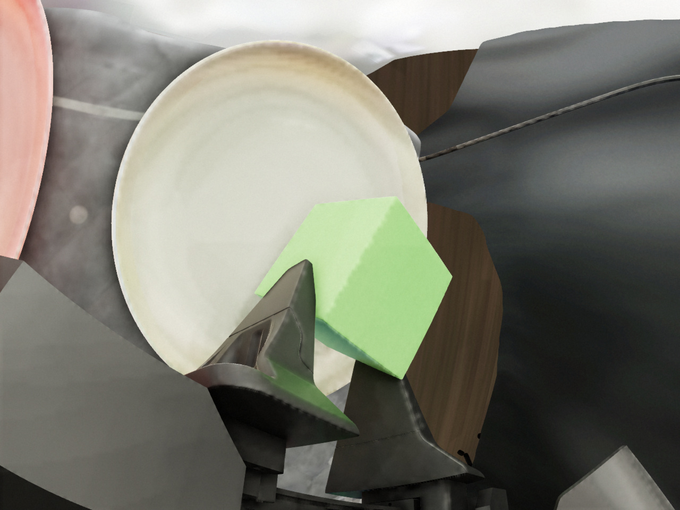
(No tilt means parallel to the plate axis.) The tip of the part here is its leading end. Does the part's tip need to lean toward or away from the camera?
It needs to lean toward the camera.

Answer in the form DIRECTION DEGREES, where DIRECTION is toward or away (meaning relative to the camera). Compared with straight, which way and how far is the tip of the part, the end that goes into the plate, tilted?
away 3

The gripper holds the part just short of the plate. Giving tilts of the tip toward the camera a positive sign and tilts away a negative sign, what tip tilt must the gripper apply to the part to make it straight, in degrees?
+3°

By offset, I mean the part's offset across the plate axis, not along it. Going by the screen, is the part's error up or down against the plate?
The error is down on the screen.

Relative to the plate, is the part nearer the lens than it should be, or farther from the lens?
Nearer
